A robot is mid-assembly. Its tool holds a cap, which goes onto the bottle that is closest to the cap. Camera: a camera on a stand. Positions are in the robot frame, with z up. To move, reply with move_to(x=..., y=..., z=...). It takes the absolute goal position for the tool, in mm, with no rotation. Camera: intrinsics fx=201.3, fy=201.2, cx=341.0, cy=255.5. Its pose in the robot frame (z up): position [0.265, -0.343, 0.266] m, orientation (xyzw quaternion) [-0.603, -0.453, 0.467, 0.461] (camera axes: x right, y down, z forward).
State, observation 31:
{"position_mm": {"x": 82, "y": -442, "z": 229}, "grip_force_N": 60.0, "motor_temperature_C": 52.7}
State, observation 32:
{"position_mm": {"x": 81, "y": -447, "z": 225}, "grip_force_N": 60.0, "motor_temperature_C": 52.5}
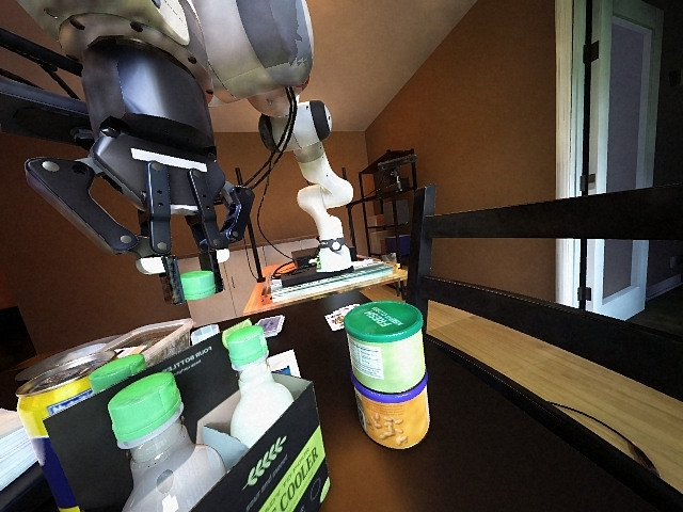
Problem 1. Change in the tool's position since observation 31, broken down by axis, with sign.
{"x": -1, "y": -5, "z": -4}

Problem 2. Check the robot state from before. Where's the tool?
{"x": 81, "y": -447, "z": 225}

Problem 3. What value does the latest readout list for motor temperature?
52.5 C
